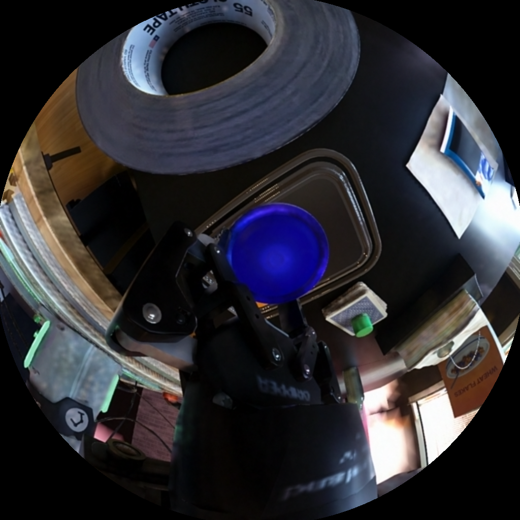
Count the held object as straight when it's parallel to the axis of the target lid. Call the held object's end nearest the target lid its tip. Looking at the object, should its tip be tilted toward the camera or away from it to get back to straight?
toward

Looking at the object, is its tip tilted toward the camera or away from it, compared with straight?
away

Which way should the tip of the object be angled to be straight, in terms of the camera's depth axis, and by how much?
Toward the camera, 12.6°

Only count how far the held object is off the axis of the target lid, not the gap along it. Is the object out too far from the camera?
No

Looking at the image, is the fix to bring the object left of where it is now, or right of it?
The fix is to bring it right.

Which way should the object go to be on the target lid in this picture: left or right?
right

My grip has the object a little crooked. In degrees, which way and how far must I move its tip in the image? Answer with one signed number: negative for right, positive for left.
-5.6°

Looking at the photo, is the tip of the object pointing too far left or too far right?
It's pointing too far left.

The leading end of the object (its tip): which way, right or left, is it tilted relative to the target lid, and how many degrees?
Left, 5.6°
